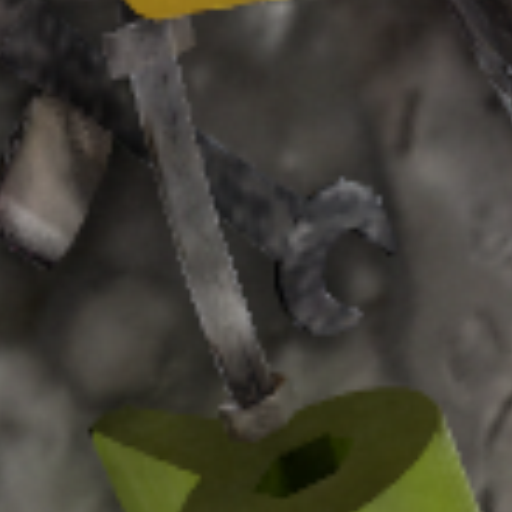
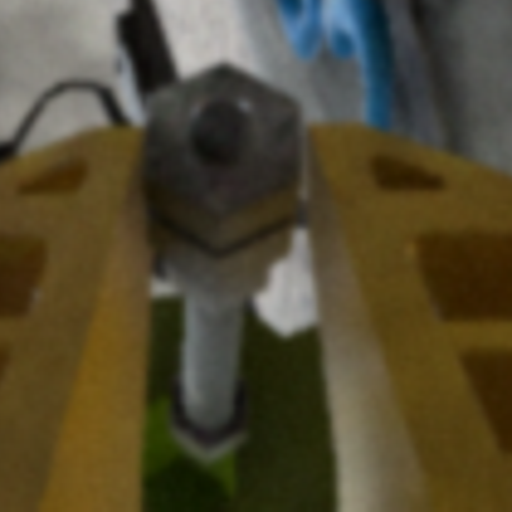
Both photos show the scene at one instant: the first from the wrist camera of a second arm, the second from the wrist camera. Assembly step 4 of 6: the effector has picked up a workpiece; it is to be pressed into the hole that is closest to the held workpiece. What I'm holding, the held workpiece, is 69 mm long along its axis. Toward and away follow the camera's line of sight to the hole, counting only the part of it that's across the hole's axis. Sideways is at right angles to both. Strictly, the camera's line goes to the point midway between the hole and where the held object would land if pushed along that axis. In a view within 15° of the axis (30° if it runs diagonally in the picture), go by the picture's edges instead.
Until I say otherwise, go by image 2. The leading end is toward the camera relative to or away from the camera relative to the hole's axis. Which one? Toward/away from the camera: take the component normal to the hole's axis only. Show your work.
Image 2: leading end at [208, 413], hole at [182, 453]
Image 1: leading end at [264, 421], hole at [304, 465]
Let g be the gap along the axis, d the offset away from image 2's camera, and s the offset to the right in image 2
s ≈ 3.3 mm
In image 2 it looks 4.3 mm out along the axis: 0.25 g + 0.97 d - 0.04 s = 4.3
In image 1 it looks 6.9 mm out along the axis: 0.93 g + 0.01 d + 0.36 s = 6.9
Solving: g = 6.1 mm, d = 3.0 mm
Answer: Away
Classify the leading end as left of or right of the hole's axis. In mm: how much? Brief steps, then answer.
Leading end at [208, 413], hole at [182, 453]
Gap along the axis ≈ 6.1 mm
Pushed straight in, it lands at [207, 429]
Its miss has a component of 25.2 px right
Scale that way ≈ 7.71 px/mm
Offset = 25.2 / 7.71 = 3.3 mm
Answer: Right, 3.3 mm
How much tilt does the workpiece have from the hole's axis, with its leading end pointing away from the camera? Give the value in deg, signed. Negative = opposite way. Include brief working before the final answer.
If it were straight, the workpiece would be seen about 16° from end-on
It's seen about 18° from end-on
Its tail end leans 18 - 16 = 2° away from the camera, so its leading end points toward the camera
Answer: -2
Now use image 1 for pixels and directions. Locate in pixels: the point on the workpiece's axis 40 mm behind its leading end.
[161, 102]
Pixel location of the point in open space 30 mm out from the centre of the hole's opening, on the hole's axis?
[223, 231]
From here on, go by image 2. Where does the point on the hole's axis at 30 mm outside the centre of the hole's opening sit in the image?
[181, 371]
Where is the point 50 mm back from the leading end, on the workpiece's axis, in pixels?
[217, 229]
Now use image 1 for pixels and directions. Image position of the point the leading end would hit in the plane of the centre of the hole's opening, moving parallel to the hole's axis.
[282, 465]
